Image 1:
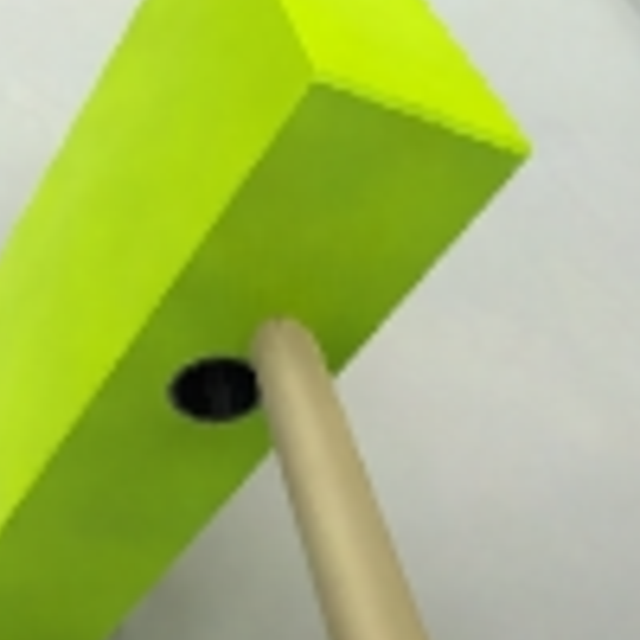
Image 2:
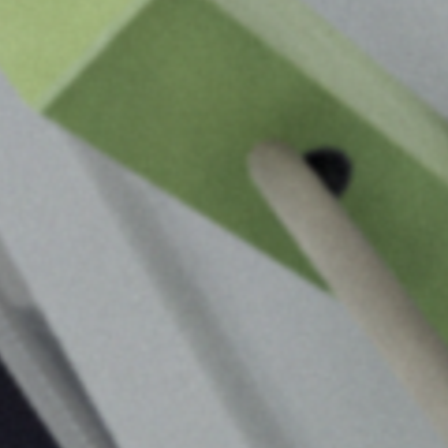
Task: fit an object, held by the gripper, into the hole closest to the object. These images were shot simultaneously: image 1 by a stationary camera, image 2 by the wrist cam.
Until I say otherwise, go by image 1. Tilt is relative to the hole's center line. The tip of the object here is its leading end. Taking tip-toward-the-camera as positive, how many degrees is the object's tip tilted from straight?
-3 degrees
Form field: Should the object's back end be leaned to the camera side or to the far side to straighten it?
The back end should be leaned 3° to the far side.
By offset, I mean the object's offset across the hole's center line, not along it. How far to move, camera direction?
6 mm away from the camera.
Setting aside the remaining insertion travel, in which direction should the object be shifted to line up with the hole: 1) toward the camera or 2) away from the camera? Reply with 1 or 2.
2
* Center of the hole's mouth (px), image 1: [218, 390]
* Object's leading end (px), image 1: [278, 334]
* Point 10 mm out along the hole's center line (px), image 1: [246, 511]
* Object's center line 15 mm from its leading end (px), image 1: [340, 526]
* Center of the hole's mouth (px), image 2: [315, 181]
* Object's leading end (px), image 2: [266, 154]
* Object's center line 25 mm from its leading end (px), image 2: [416, 353]
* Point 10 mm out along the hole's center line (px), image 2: [376, 255]
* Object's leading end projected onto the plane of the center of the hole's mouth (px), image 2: [257, 142]
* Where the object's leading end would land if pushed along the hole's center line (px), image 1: [273, 317]
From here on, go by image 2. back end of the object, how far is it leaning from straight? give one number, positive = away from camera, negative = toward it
-2°
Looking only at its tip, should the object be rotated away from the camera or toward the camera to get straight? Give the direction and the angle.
Toward the camera, 2°
